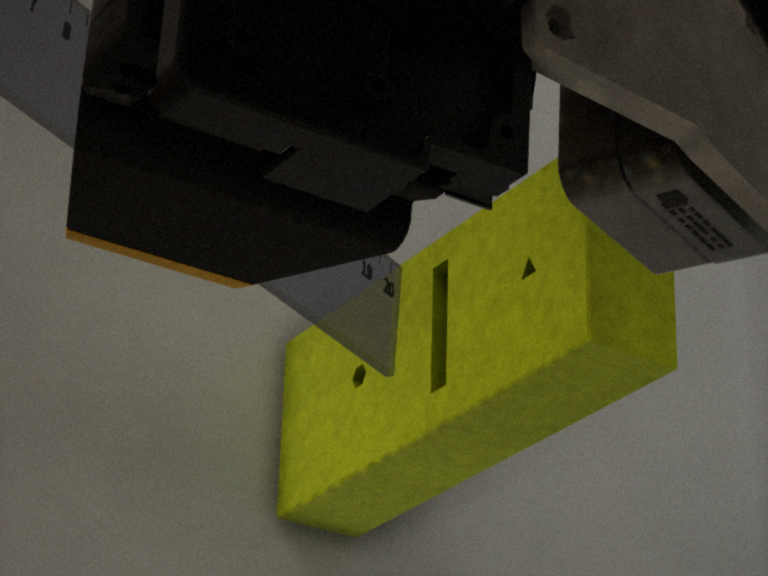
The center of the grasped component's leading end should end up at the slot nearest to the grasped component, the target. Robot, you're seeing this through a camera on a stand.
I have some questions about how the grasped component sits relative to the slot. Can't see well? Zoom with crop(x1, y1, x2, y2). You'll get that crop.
crop(230, 240, 460, 470)
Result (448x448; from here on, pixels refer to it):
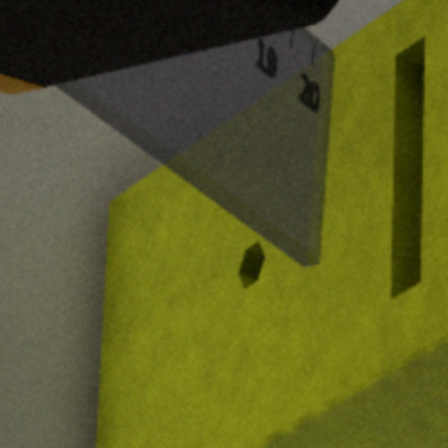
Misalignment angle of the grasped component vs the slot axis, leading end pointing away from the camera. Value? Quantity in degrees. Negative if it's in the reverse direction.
+25
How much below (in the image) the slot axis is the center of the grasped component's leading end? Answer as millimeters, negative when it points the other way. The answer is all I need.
+2.2
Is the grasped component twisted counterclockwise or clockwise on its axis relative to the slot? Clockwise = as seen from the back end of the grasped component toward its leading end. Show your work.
Across its leading end, its midline runs from (313, 268) to (329, 53)
Matched to the slot, that would run from (319, 267) to (322, 54)
So it's rolled about 3° clockwise
Final answer: Clockwise
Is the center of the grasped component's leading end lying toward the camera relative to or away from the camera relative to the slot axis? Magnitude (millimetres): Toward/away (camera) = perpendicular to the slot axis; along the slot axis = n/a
Away, 4.0 mm
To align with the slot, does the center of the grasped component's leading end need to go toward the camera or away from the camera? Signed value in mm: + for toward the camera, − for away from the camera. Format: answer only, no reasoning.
+4.0
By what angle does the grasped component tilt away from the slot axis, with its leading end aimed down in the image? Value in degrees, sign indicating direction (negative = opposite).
+13
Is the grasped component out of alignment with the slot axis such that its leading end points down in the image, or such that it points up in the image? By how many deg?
Down, 13°
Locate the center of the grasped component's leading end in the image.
(321, 159)
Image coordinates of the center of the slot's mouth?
(407, 166)
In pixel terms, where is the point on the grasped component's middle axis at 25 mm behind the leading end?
(212, 75)
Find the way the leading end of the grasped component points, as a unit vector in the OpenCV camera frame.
[0.49, 0.39, 0.78]
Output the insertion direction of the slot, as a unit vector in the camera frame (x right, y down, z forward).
[0.84, 0.27, 0.47]
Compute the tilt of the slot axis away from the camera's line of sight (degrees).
60°
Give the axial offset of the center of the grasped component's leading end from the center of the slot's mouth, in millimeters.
9.2 mm
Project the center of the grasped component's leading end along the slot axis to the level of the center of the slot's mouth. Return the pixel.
(386, 179)
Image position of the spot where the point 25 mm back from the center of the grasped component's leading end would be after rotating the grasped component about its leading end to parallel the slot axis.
(137, 102)
